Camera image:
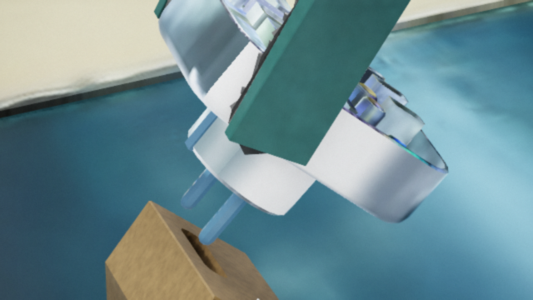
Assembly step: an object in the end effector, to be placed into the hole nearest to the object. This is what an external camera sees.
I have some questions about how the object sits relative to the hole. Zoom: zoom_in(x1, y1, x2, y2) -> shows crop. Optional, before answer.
zoom_in(80, 100, 280, 300)
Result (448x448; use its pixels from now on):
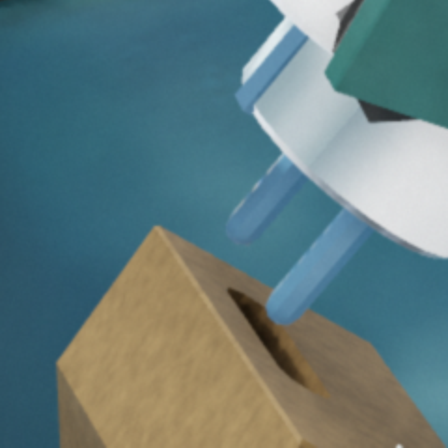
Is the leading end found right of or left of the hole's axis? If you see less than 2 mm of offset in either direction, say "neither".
left
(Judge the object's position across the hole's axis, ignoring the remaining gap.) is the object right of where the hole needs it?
no
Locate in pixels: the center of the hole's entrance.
[277, 342]
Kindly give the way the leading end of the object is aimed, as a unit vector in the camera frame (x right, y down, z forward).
[-0.63, 0.74, 0.22]
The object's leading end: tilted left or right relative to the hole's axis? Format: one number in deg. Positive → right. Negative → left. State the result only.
-4
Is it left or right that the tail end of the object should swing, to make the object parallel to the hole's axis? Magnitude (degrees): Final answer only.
left, 4°
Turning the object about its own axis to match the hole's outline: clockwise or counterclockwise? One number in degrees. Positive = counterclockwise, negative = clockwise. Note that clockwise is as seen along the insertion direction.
-2
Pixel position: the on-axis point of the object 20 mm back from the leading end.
[352, 161]
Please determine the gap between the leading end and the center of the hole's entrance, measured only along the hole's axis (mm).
4 mm
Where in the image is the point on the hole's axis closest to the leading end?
[295, 317]
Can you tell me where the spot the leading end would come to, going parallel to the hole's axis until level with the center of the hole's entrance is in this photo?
[235, 303]
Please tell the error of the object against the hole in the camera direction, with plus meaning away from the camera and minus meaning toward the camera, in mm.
+4 mm
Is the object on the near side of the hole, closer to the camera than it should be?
No
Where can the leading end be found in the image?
[253, 278]
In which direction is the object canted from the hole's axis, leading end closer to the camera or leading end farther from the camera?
farther
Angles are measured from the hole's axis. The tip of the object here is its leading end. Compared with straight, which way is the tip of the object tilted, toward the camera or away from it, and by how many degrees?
Away from the camera, 4°
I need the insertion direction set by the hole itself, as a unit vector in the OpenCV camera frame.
[-0.58, 0.80, 0.15]
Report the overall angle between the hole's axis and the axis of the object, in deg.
6°
